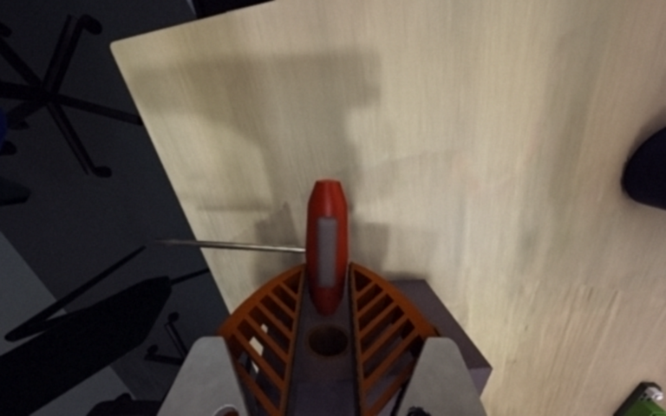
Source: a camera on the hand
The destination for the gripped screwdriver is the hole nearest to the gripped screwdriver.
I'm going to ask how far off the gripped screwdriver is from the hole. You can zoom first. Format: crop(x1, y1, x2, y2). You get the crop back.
crop(190, 200, 400, 410)
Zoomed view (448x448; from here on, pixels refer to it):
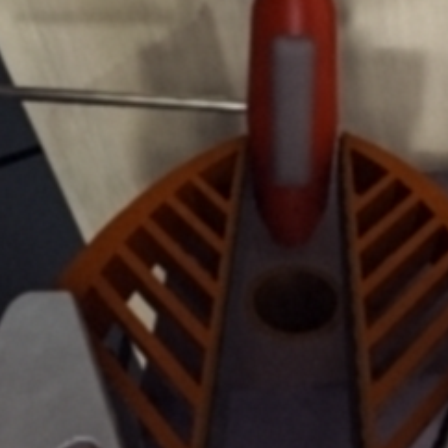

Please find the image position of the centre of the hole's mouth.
(295,299)

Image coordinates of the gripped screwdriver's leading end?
(290,238)

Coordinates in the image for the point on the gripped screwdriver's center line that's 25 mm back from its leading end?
(291,168)

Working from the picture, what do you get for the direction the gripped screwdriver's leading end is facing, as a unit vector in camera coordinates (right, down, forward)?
[-0.02, 0.95, 0.32]

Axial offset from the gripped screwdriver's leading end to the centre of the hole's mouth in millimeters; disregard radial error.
14.0 mm

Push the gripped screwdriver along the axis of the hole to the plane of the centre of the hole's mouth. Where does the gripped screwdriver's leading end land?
(289,272)

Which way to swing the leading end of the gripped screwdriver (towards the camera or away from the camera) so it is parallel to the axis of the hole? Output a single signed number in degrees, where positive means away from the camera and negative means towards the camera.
1

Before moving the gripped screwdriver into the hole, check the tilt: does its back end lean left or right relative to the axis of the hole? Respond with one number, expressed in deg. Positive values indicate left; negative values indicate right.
1

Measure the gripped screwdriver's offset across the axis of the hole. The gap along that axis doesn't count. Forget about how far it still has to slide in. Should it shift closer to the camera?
Yes

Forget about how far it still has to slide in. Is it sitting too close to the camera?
No
